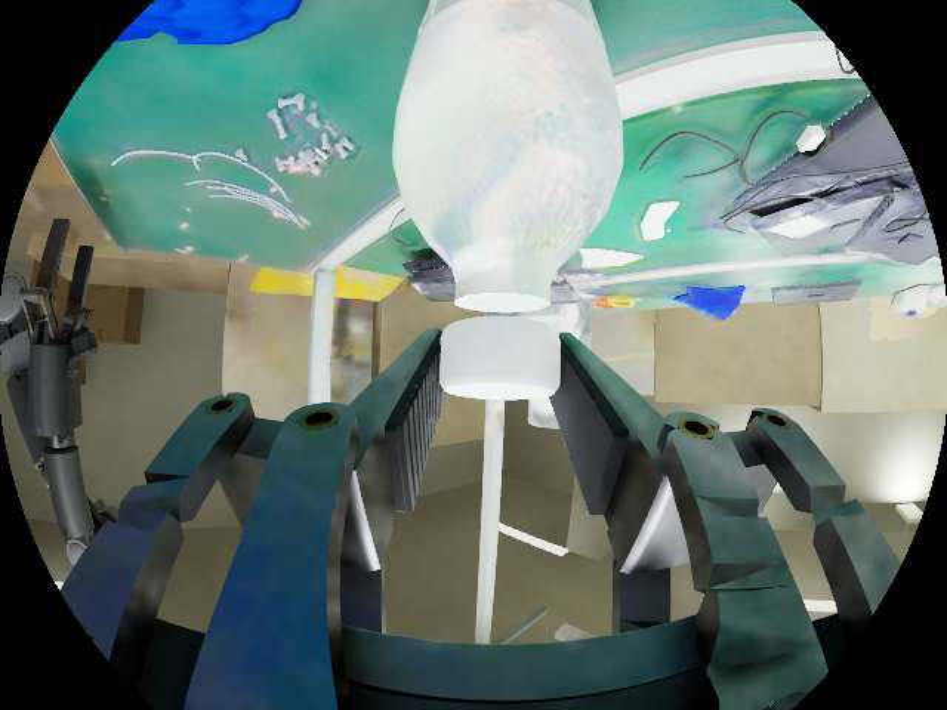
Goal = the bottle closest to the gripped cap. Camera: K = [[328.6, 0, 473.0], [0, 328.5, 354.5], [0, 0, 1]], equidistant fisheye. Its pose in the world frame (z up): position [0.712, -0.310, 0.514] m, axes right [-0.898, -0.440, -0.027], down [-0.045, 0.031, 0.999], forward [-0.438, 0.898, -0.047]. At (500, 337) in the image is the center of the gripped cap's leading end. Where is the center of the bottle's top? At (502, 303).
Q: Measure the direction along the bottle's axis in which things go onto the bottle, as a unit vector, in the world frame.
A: [0.00, 0.00, -1.00]

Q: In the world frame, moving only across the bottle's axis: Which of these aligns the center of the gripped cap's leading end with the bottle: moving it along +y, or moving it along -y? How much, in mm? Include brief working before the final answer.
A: Move right ≈ 0.3 mm, along [-0.86, -0.51, 0.00]
Move to the far side ≈ 2.7 mm, along [-0.51, 0.86, 0.00]
y: 0.3 × -0.51 + 2.7 × 0.86 = 2.2 mm
=> 2.2 mm +y

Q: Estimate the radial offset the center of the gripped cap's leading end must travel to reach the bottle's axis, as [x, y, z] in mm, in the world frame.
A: [-1.6, 2.1, 0.0]

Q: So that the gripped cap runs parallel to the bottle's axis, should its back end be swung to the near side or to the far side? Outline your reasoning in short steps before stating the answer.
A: If it were straight, the gripped cap would be seen about 84° from end-on
It's seen about 72° from end-on
Its back end leans 84 - 72 = 12° to the near side, so its leading end points to the far side
=> far side

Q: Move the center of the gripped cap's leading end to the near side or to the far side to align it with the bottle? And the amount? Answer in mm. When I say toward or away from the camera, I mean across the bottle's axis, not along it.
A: Hard to tell from this view: probably between 4.0 mm to the near side and 6.0 mm to the far side. A closer look or another angle would help.

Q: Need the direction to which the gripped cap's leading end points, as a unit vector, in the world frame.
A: [-0.11, 0.18, -0.98]

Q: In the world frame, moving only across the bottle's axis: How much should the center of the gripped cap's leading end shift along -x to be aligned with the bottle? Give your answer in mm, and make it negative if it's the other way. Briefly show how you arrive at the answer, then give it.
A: Move right ≈ 0.3 mm, along [-0.86, -0.51, 0.00]
Move to the far side ≈ 2.7 mm, along [-0.51, 0.86, 0.00]
x: 0.3 × -0.86 + 2.7 × -0.51 = -1.6 mm
=> 1.6

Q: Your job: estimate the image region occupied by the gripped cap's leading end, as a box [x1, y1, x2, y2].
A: [441, 315, 559, 352]

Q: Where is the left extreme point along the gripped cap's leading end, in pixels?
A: (442, 336)

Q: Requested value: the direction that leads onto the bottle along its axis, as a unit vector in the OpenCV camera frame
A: [0.03, -1.00, 0.05]

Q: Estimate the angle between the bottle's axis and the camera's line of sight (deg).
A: 78

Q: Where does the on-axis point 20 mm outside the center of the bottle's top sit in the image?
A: (500, 367)

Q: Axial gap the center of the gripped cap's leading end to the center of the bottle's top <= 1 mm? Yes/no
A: no

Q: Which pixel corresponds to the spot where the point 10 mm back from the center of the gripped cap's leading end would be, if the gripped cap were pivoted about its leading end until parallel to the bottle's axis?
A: (499, 370)

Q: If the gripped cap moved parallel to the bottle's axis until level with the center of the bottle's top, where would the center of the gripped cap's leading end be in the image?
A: (501, 302)
